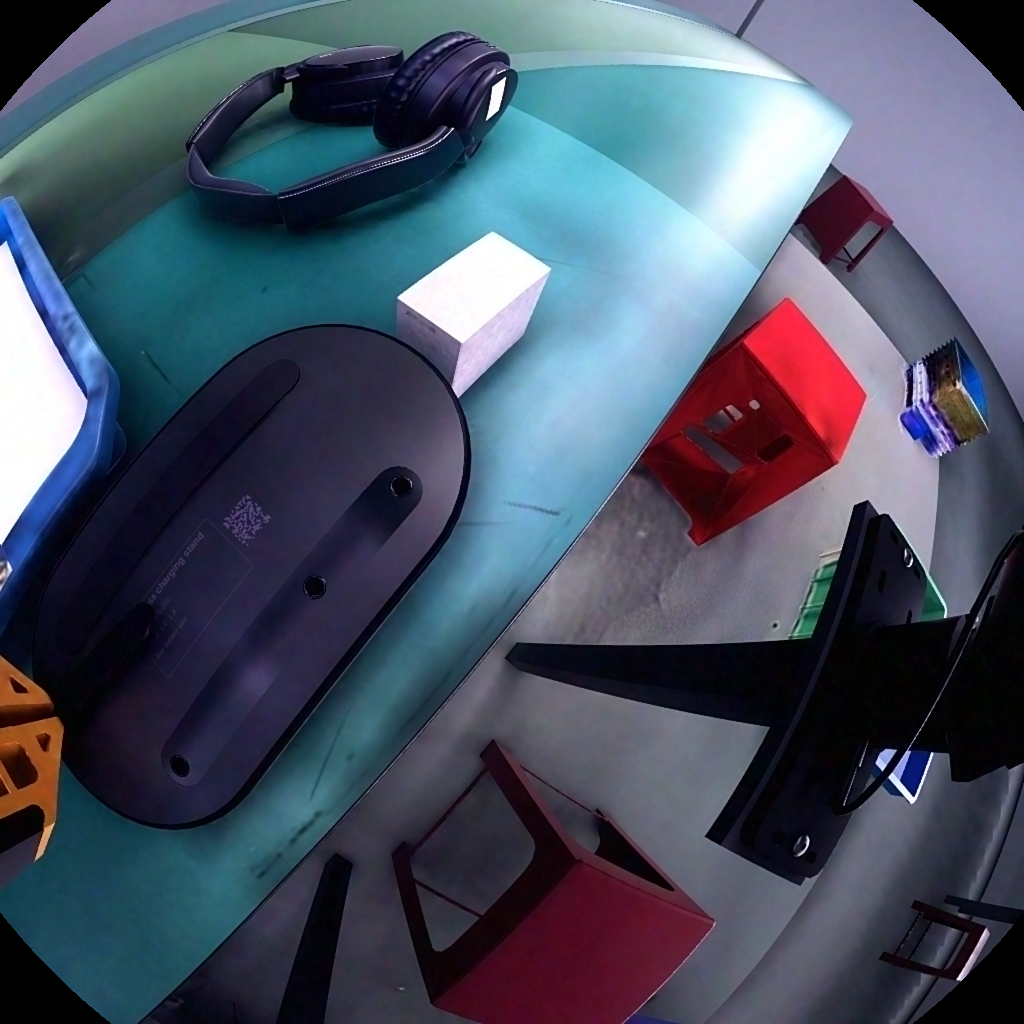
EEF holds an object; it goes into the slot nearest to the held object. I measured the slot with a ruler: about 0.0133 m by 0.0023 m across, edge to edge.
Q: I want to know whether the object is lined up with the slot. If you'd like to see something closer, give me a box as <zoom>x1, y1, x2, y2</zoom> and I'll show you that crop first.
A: <zoom>0, 110, 630, 740</zoom>
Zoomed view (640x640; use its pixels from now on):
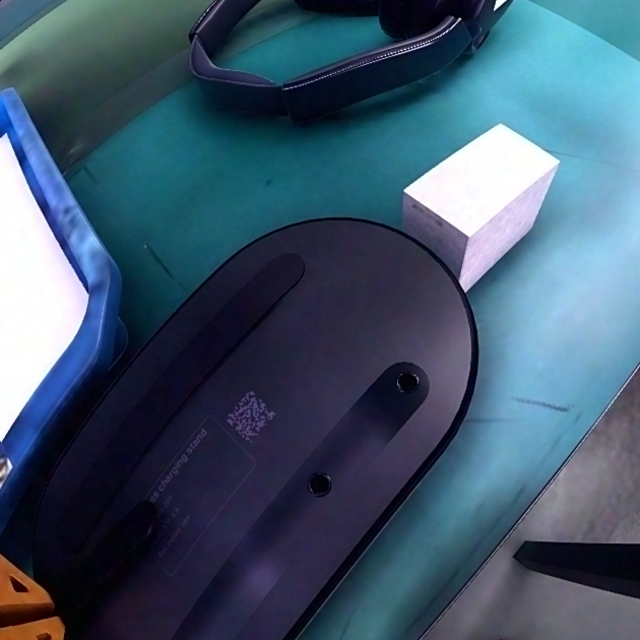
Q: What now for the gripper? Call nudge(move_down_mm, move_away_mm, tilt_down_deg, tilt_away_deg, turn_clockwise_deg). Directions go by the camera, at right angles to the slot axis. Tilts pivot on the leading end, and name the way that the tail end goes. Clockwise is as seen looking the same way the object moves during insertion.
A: nudge(-0.5, 0.3, 9, -4, 28)
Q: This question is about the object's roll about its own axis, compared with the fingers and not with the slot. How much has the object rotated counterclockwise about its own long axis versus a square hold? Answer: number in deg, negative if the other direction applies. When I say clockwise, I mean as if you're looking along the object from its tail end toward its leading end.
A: 27
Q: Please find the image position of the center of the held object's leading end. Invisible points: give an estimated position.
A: [154, 507]
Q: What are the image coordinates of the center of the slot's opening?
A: [427, 215]
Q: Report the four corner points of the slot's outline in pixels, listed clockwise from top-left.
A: [412, 202], [443, 224], [443, 228], [411, 206]
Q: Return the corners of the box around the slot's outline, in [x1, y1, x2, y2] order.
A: [411, 202, 443, 228]
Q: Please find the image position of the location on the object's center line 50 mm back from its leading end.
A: [60, 609]
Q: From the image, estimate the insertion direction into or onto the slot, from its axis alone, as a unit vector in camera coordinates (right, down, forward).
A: [0.58, -0.74, 0.35]
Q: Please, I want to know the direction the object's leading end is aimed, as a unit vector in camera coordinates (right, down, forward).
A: [0.70, -0.62, 0.36]
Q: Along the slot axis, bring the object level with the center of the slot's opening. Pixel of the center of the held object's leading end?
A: [428, 216]
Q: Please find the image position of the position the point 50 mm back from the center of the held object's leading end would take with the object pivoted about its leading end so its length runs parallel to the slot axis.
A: [76, 632]
